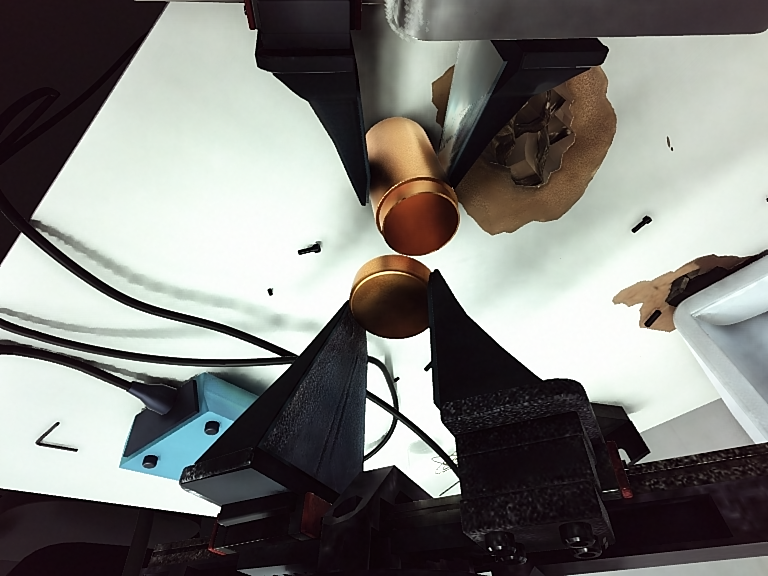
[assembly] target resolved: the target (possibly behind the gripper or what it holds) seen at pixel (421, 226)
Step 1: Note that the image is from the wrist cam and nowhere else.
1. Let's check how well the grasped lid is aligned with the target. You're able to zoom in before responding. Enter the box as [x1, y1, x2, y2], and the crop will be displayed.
[290, 140, 530, 380]
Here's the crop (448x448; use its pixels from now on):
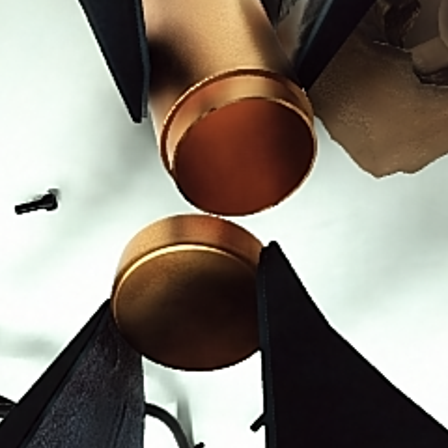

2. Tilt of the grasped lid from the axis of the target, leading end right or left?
Right

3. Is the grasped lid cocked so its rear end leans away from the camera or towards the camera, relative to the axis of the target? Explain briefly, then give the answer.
Leading end at [196, 281]
10 mm back along its center line: [193, 311]
If it were straight, that would be at [205, 317]
The difference has a component of 6.7 px towards the camera
At about 3.35 px/mm, that's 6.7 / 3.35 = 2.0 mm
Its rear end leans asin(2.0 / 10) = 12° that way, so its leading end points away from the camera
=> Towards

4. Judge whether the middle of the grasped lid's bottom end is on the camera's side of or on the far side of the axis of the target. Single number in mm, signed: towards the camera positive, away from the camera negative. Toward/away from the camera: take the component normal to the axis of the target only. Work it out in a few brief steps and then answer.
Leading end at [196, 281], target at [245, 160]
Gap along the axis ≈ 15.1 mm
Pushed straight on, it lands at [184, 233]
Its miss has a component of 52.0 px away from the camera
Scale that way ≈ 3.56 px/mm
Offset = 52.0 / 3.56 = 14.6 mm
=> -14.6

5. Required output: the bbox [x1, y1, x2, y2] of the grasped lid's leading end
[116, 212, 277, 342]

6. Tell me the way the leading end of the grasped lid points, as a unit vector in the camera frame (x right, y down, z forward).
[0.08, -0.60, 0.80]

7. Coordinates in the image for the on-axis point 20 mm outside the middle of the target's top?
[267, 224]
